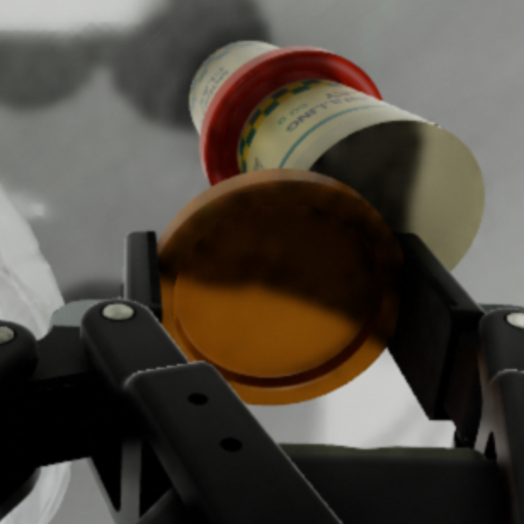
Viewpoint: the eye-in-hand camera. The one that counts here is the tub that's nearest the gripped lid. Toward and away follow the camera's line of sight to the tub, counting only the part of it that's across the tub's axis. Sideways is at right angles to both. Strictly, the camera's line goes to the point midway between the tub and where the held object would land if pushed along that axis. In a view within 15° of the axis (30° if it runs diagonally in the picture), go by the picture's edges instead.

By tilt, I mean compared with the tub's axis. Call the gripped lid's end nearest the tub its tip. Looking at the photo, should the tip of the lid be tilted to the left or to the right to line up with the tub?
To the left.
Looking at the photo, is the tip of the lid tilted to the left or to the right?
To the right.
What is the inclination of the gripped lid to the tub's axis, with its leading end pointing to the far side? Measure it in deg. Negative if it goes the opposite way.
5
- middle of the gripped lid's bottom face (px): (271, 285)
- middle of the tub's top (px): (385, 219)
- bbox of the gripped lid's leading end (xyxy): [147, 168, 396, 387]
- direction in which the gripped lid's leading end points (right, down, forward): [0.04, -0.41, 0.91]
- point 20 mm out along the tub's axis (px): (431, 260)
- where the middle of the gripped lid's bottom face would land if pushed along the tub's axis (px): (262, 271)
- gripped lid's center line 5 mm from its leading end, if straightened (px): (278, 296)
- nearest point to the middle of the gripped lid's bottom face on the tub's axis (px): (399, 231)
